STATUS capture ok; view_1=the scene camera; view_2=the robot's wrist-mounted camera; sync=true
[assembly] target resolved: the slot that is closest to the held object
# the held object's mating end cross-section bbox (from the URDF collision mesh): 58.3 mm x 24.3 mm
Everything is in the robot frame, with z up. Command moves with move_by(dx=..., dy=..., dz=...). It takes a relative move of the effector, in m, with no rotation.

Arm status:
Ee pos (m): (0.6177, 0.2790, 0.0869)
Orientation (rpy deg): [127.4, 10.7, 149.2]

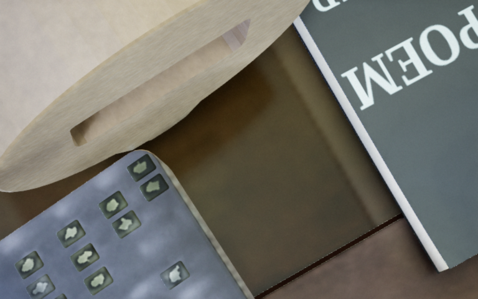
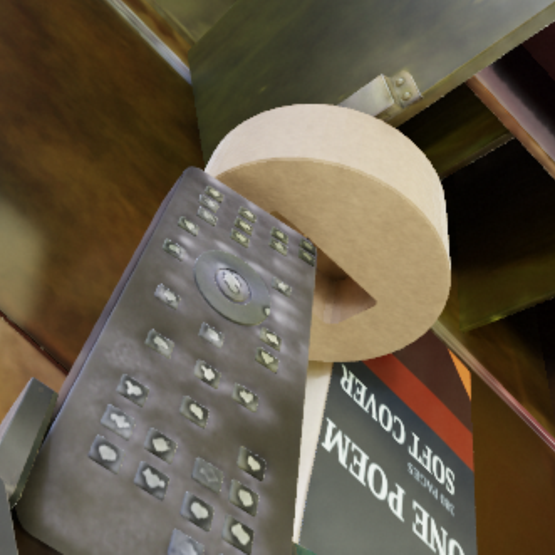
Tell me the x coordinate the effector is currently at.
0.6177

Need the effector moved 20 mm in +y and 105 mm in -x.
move_by(dx=-0.1050, dy=0.0200, dz=0.0000)
